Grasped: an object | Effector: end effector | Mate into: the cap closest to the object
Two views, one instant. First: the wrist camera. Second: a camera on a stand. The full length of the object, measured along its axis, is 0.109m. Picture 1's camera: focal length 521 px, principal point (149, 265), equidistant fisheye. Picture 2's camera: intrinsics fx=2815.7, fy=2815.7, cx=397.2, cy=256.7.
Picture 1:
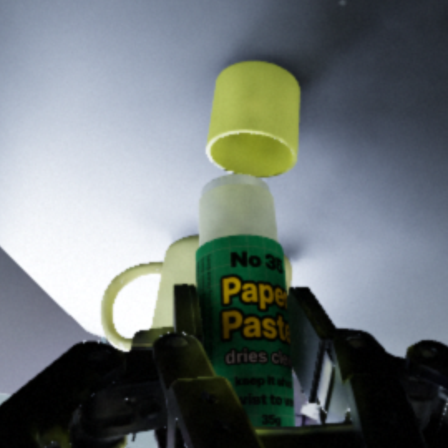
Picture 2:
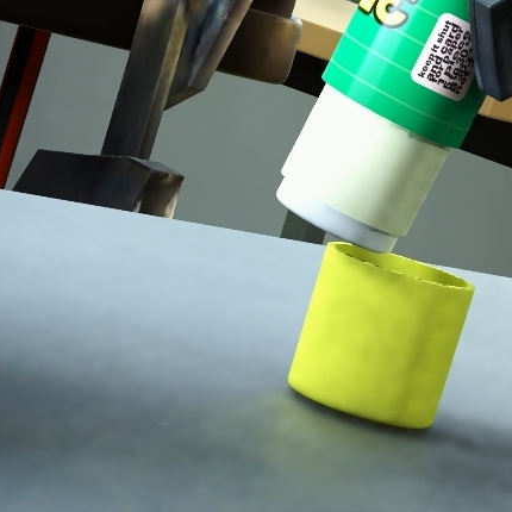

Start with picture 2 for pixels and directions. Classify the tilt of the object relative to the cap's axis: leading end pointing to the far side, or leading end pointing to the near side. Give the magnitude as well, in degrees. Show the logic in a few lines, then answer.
If it were straight, the object would be seen about 84° from end-on
It's seen about 82° from end-on
Its tail end leans 84 - 82 = 2° to the near side, so its leading end points to the far side
=> far side, 2 degrees

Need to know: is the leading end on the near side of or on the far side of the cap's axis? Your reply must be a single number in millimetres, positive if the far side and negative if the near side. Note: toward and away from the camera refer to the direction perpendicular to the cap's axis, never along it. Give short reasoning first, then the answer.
Picture 2: leading end at (332, 225), cap at (401, 265)
Picture 1: leading end at (235, 191), cap at (251, 155)
Let g be the gap along the axis, d the offset away from picture 2's camera, and s the offset to the right in picture 2
s ≈ -15.2 mm
In picture 2 it looks 3.4 mm out along the axis: 0.99 g + 0.11 d = 3.4
In picture 1 it looks -4.5 mm across the axis (right is positive): -0.64 d + 0.77 s = -4.5
Solving: g = 4.7 mm, d = -11.3 mm
=> -11.3

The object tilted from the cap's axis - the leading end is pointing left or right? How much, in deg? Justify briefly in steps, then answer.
Leading end at (332, 225)
30 mm back along its center line: (403, 87)
If it were straight, that would be at (377, 76)
The difference has a component of 28.4 px right
At about 5.22 px/mm, that's 28.4 / 5.22 = 5.4 mm
Its tail end leans asin(5.4 / 30) = 10° that way, so its leading end points left
=> left, 10 degrees
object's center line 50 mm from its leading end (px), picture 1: (243, 326)
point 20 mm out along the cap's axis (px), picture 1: (245, 210)
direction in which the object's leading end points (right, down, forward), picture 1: [0.02, -0.92, 0.40]
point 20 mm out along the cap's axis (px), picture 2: (431, 168)
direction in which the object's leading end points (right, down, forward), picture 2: [-0.46, 0.88, 0.14]
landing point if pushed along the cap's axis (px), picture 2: (325, 248)
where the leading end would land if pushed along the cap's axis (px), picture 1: (236, 180)

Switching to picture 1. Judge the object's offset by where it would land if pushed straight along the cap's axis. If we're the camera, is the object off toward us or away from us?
away from us
